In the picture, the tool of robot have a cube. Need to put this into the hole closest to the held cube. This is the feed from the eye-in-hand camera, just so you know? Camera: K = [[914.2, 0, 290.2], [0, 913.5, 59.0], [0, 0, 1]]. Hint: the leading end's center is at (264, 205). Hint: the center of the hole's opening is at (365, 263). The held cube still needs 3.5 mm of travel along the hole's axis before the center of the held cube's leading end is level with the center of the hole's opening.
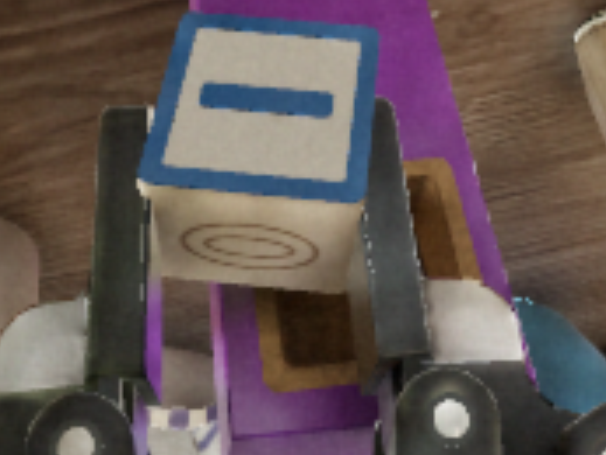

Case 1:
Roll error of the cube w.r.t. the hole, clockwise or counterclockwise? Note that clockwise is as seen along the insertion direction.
clockwise
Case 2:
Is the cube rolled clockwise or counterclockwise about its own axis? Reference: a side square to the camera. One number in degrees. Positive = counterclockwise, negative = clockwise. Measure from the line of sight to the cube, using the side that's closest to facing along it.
-9.1
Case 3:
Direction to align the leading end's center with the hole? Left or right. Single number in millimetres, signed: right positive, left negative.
+18.2
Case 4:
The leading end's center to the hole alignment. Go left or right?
right
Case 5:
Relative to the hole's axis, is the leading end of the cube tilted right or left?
right
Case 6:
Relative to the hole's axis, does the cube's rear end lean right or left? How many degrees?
3.9° left
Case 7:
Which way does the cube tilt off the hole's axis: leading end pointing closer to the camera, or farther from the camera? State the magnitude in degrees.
1.1° farther
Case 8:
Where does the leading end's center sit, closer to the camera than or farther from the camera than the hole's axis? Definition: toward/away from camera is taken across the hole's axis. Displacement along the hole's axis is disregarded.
farther
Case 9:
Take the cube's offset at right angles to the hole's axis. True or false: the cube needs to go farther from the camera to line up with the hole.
False
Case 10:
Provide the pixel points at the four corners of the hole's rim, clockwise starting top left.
(262, 184), (435, 174), (481, 351), (283, 368)
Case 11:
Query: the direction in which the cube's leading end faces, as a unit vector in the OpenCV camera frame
[-0.02, 0.63, 0.77]
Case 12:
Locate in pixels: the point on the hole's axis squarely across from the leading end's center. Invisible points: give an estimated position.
(369, 253)
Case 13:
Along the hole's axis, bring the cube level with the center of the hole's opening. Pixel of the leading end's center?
(262, 215)
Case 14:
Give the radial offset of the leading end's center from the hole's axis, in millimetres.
18.7
